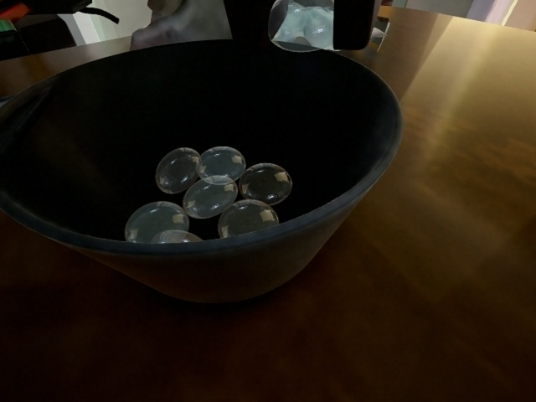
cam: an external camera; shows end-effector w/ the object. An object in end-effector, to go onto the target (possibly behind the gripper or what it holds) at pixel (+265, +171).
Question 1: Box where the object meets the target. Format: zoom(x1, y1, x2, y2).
zoom(150, 0, 400, 250)
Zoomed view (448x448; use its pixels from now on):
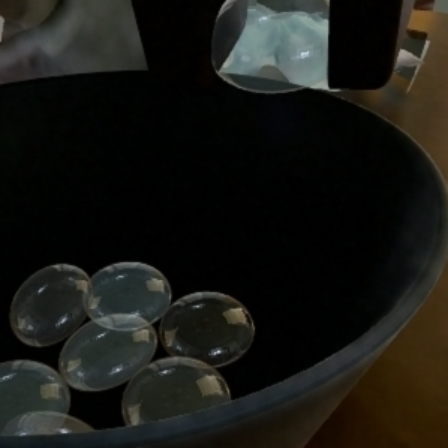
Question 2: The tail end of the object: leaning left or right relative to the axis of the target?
left
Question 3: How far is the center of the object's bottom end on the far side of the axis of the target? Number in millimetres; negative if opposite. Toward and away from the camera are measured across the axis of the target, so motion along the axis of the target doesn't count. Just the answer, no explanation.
1.4
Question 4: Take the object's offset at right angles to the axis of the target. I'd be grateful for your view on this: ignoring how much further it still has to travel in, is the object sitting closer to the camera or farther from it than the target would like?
farther
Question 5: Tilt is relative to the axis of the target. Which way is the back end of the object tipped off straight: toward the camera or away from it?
The back end is tipped toward the camera.
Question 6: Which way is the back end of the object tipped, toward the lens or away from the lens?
Toward the lens
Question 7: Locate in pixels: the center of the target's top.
(206, 307)
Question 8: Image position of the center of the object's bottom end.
(283, 64)
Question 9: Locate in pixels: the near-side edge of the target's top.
(204, 327)
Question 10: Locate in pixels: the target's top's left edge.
(176, 306)
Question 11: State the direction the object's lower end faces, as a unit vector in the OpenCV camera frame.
[0.16, 0.56, 0.82]
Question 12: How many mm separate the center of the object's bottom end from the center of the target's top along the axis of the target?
41.0 mm
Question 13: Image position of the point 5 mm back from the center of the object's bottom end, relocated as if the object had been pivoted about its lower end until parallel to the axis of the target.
(287, 19)
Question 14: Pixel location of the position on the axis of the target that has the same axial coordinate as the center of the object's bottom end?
(199, 67)
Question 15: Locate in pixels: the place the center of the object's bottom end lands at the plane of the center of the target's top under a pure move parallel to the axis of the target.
(263, 304)
